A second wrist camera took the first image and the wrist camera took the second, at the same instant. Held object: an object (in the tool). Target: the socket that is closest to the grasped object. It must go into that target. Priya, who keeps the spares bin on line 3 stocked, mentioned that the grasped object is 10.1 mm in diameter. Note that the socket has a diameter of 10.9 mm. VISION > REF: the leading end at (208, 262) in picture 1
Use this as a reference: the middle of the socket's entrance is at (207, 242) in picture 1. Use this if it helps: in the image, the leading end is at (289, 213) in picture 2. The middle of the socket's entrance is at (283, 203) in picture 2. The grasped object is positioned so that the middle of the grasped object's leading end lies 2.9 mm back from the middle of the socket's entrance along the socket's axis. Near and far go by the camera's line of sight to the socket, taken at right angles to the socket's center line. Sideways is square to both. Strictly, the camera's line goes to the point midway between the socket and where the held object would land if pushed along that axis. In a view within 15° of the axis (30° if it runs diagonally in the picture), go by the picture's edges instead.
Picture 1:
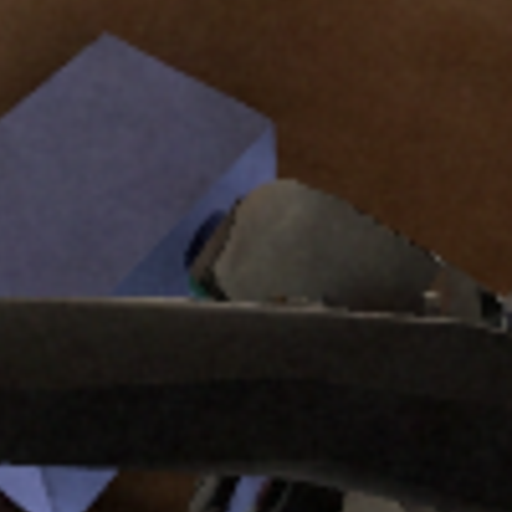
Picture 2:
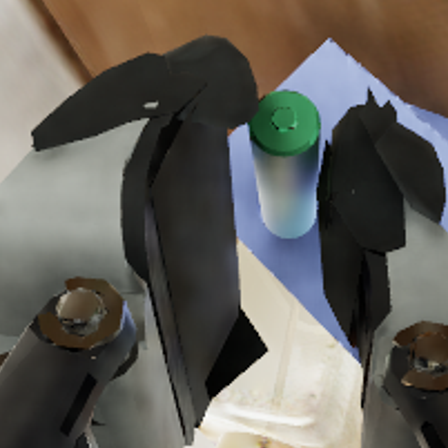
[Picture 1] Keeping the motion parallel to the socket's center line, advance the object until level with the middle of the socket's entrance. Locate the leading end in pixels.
(194, 253)
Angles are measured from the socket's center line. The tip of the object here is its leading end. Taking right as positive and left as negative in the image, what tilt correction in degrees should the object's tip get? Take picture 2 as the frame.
12°
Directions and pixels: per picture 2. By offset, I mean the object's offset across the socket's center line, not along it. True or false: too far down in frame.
True
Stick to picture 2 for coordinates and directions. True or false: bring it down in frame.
False
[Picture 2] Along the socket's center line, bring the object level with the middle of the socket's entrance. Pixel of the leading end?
(292, 216)
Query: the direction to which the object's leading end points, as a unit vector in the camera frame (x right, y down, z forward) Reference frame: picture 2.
[0.02, 0.43, 0.90]
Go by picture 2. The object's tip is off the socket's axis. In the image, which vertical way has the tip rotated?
Down
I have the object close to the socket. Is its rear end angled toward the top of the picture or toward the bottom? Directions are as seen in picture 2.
Top
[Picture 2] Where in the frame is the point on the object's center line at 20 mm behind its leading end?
(287, 178)
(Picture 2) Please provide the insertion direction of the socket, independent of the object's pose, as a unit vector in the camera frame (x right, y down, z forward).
[0.22, 0.36, 0.91]
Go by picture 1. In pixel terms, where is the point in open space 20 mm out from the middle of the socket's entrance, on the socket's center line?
(310, 304)
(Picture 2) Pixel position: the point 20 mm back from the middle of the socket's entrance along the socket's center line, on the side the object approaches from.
(256, 175)
